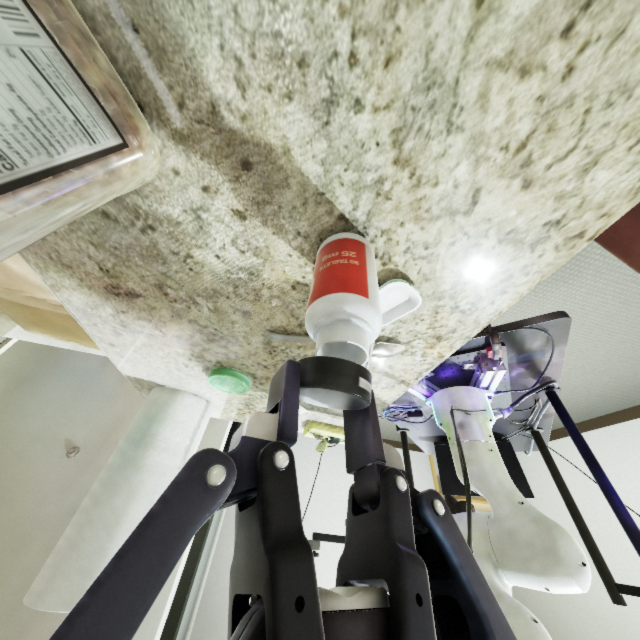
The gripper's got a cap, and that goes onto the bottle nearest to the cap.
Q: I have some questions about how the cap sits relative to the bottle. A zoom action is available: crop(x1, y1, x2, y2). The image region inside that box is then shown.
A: crop(280, 280, 410, 410)
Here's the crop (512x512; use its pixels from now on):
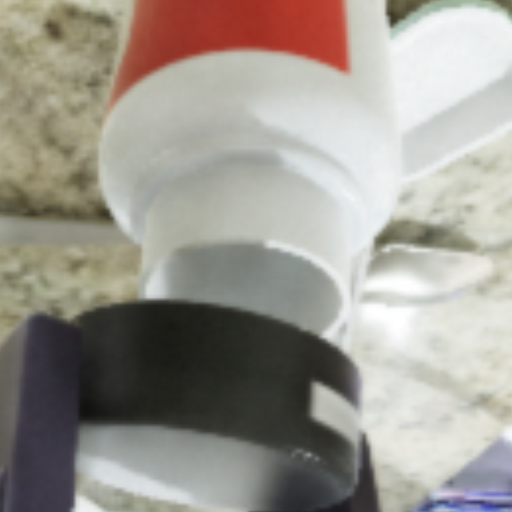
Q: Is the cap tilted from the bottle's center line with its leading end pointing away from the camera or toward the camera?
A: Toward
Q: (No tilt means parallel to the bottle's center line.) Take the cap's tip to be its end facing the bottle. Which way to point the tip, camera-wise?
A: Away from the camera.
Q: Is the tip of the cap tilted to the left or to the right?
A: The tip is tilted to the right.
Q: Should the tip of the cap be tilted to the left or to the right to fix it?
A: The tip should be tilted to the left.
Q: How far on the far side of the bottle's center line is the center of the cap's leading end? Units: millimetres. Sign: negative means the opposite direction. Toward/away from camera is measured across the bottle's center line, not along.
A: -7.8
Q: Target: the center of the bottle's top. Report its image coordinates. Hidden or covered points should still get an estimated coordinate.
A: x=243, y=302
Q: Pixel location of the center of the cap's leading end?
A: x=207, y=362
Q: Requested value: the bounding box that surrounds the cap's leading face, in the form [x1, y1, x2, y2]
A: [59, 297, 362, 413]
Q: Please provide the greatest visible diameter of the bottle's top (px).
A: 214
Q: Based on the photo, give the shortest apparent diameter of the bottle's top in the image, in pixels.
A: 118
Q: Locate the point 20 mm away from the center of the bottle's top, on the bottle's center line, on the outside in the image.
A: x=238, y=427
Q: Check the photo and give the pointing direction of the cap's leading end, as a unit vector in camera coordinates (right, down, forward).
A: [0.16, -0.83, 0.53]
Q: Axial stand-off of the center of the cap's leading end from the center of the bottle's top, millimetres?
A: 14.9 mm
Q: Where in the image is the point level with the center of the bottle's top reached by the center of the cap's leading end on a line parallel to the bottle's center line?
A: x=213, y=269
